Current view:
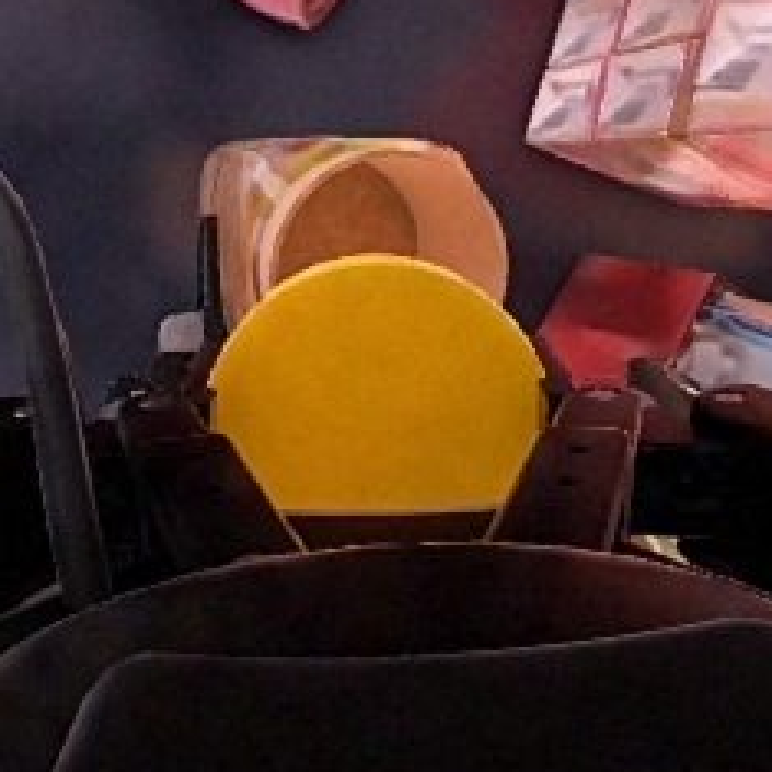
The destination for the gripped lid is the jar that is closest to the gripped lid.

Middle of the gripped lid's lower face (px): [375, 412]
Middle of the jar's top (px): [394, 274]
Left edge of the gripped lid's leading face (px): [214, 411]
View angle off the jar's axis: 20.0 deg
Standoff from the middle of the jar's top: 28.9 mm
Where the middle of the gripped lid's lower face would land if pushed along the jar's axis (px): [334, 376]
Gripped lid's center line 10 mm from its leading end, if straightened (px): [393, 427]
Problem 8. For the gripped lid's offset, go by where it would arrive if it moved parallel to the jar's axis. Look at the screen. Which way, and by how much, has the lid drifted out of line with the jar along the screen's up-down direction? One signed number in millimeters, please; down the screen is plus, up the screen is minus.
+21.7 mm
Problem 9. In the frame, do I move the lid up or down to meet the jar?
up
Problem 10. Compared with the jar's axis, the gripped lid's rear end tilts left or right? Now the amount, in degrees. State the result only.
15.9 deg left
